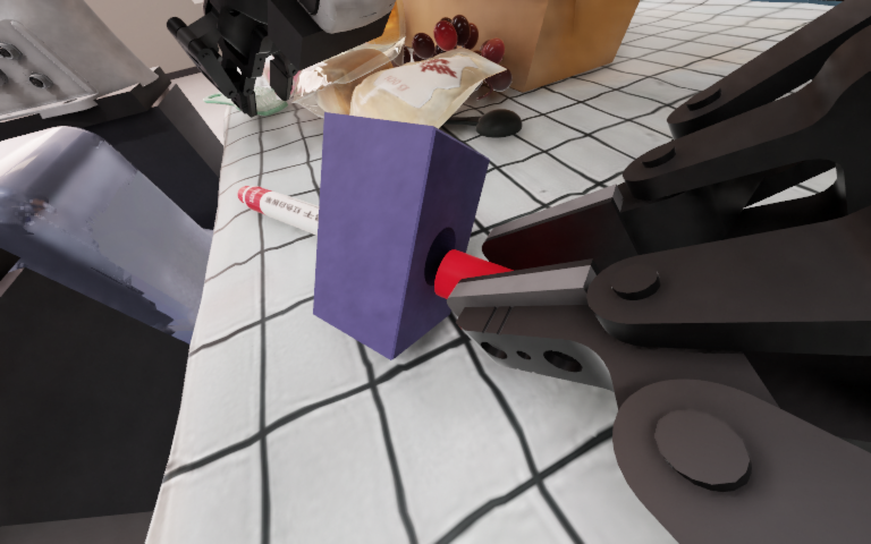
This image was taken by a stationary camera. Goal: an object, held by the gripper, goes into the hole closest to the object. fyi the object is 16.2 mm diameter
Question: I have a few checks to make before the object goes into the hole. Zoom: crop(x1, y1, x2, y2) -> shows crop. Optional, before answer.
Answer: crop(380, 200, 510, 330)
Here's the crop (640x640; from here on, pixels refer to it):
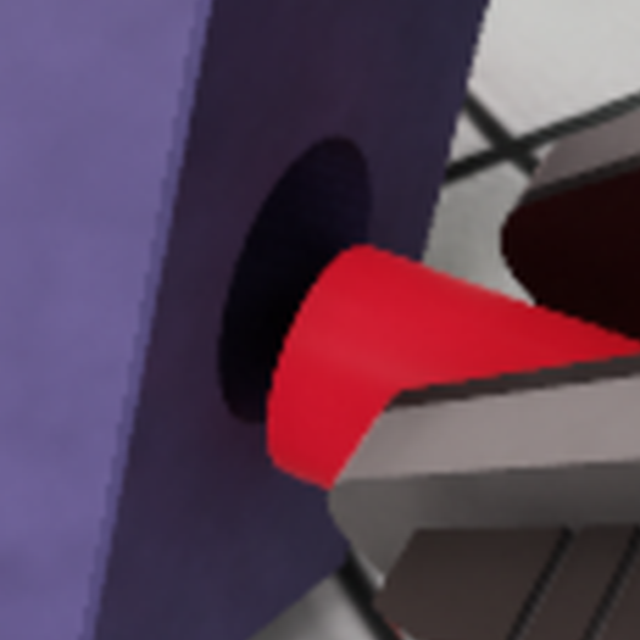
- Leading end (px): [326, 359]
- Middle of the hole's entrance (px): [300, 283]
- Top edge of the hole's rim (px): [352, 140]
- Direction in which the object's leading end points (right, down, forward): [-0.86, -0.33, 0.39]
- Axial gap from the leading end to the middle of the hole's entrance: 1.3 mm
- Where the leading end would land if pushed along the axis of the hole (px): [310, 352]
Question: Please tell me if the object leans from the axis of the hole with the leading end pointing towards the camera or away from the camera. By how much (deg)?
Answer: 0 deg
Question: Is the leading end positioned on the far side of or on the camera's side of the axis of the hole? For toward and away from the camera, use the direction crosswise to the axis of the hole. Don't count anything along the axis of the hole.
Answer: Far side
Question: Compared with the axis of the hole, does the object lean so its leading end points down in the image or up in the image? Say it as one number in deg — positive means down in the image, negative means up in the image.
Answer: 0
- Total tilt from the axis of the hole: 0 deg
